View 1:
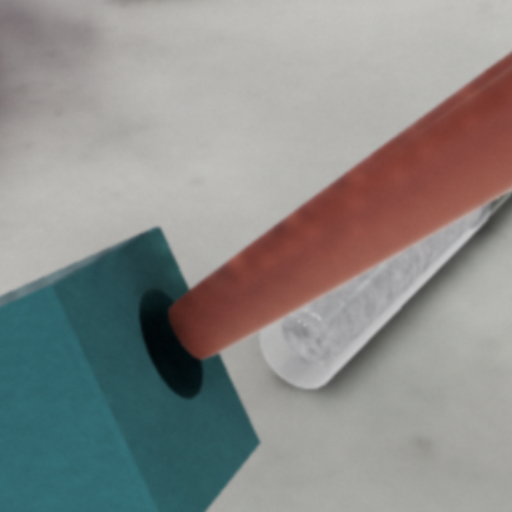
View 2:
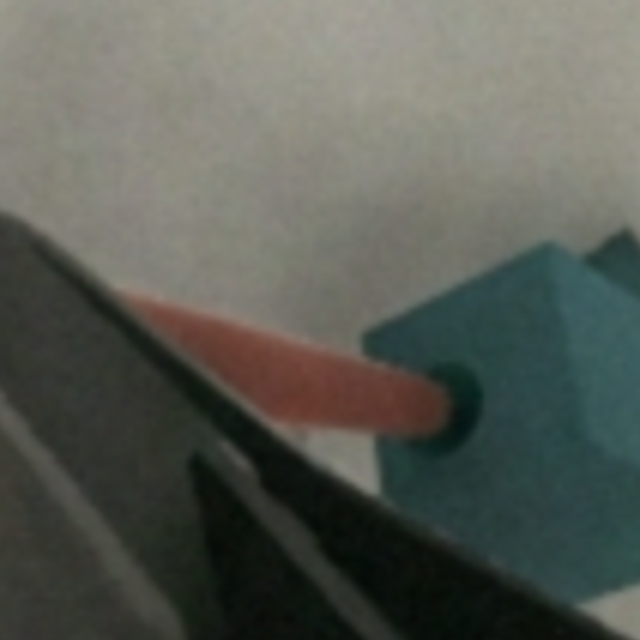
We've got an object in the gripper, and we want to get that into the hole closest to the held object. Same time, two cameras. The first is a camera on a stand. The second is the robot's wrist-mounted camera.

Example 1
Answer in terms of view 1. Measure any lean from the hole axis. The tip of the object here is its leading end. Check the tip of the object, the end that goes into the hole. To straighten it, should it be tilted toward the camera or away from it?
Away from it
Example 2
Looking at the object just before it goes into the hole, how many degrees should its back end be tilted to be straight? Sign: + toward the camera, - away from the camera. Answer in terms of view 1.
+5°
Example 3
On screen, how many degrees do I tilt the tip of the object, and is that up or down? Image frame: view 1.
10°, up
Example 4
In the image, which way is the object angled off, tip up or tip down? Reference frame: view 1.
Tip down
